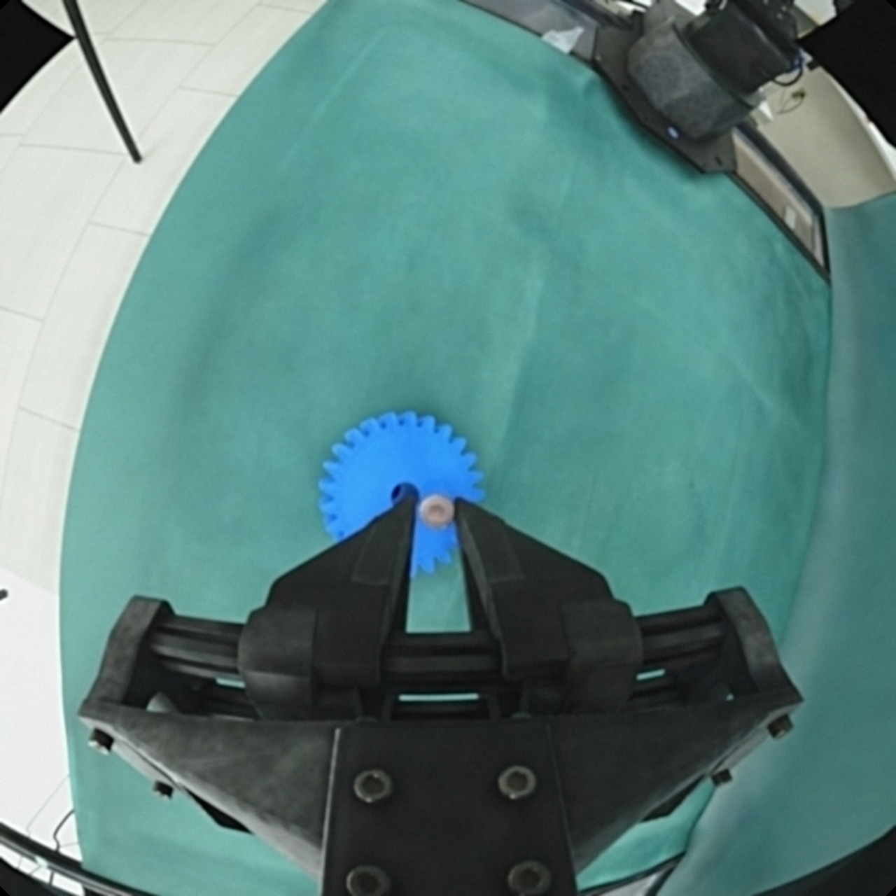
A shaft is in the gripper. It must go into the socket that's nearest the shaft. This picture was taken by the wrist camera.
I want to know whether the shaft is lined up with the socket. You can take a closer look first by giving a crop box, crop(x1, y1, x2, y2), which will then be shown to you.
crop(380, 440, 520, 580)
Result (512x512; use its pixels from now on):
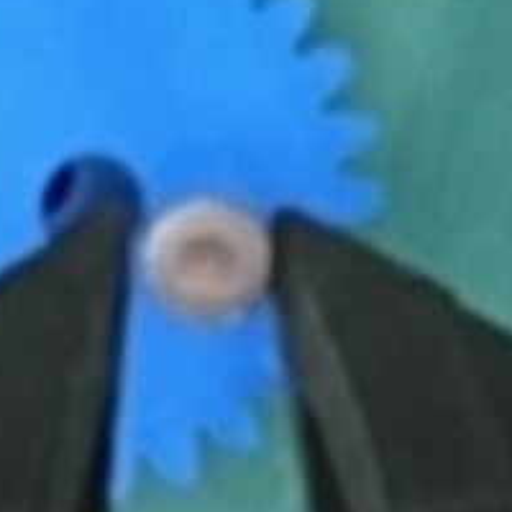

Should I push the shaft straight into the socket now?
No. Tilt the shaft's back end 15° right, pivoting on its leading end. Shift the shaft 8.9 mm left and 2.8 mm toward the bottom of the picture. Then push it straight in.

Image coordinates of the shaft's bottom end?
[195, 195]

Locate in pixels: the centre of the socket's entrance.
[94, 206]

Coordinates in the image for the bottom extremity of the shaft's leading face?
[195, 244]

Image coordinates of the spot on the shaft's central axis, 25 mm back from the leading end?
[201, 224]

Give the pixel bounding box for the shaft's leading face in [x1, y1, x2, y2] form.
[145, 146, 243, 244]

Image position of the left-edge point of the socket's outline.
[42, 208]

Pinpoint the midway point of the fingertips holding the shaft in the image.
[200, 232]

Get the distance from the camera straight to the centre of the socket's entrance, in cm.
20.6 cm

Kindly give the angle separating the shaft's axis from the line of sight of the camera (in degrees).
7

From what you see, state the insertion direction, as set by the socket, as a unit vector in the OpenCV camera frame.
[-0.31, 0.00, 0.95]

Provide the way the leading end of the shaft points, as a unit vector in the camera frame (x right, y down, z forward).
[-0.06, -0.02, 1.00]

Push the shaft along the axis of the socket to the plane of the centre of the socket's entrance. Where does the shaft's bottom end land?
[160, 183]

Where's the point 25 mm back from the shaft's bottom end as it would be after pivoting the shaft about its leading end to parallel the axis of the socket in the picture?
[260, 218]

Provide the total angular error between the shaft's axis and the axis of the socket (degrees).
15
